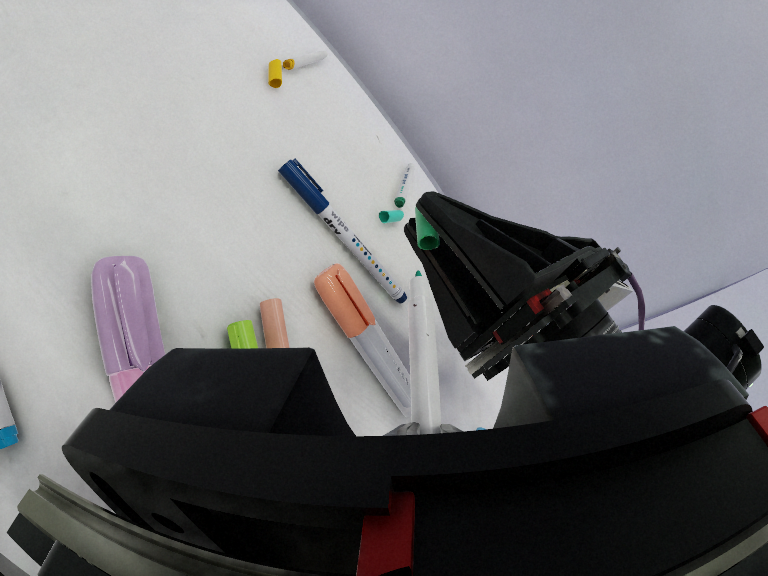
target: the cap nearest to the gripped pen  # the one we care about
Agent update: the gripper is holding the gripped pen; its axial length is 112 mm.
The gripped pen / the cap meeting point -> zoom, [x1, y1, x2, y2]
[330, 200, 470, 340]
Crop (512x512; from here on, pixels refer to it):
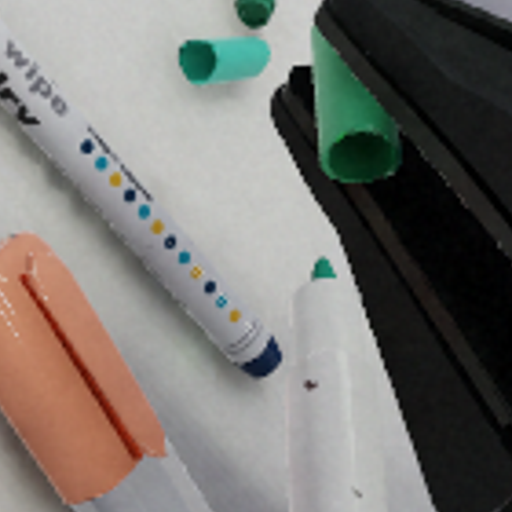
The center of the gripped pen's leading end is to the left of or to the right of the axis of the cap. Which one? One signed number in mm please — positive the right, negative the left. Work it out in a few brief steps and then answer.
Leading end at (322,257), cap at (361,157)
Gap along the axis ≈ 20.8 mm
Pushed straight in, it lands at (314,151)
Its miss has a component of 46.5 px to the left
Scale that way ≈ 6.78 px/mm
Offset = 46.5 / 6.78 = 6.9 mm
So: -6.9
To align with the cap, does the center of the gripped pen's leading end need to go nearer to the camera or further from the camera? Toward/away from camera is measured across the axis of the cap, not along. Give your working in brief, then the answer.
Leading end at (322,257), cap at (361,157)
Gap along the axis ≈ 20.8 mm
Pushed straight in, it lands at (314,151)
Its miss has a component of 10.0 px nearer to the camera
Scale that way ≈ 4.86 px/mm
Offset = 10.0 / 4.86 = 2.1 mm
So: Further
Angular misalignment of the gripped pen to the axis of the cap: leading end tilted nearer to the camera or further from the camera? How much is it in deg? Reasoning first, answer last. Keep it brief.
If it were straight, the gripped pen would be seen about 49° from end-on
It's seen about 55° from end-on
Its rear end leans 55 - 49 = 6° further from the camera, so its leading end points nearer to the camera
So: Nearer, 6 deg
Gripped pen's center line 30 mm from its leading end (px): (335,456)
